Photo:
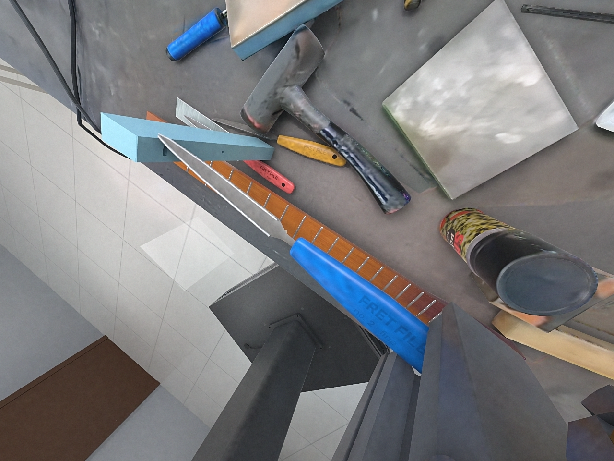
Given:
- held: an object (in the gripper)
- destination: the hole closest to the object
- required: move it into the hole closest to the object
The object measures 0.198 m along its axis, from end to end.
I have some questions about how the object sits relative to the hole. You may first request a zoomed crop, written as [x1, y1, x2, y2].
[120, 80, 220, 180]
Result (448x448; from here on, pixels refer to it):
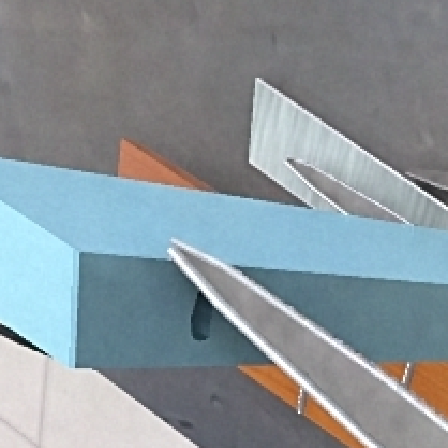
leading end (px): [173, 247]
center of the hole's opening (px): [201, 313]
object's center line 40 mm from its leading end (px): [356, 397]
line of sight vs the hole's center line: 43°
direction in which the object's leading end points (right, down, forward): [-0.76, -0.59, 0.26]
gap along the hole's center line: 1 mm
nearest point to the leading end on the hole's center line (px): [205, 316]
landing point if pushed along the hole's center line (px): [168, 244]
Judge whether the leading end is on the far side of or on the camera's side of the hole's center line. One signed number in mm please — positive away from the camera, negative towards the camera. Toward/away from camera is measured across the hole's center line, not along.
-9
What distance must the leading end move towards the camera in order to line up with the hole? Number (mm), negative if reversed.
-9
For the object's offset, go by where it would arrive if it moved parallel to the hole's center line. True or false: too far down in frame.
False
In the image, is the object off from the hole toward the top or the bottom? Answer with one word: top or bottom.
top
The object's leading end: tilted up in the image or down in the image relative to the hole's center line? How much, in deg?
up, 5°
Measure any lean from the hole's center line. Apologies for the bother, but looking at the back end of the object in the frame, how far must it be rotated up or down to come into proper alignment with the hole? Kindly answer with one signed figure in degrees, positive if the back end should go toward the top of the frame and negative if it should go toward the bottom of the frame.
+5°
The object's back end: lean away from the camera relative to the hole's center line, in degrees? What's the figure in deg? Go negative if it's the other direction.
-8
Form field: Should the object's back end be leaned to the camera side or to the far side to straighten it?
The back end should be leaned 8° to the far side.
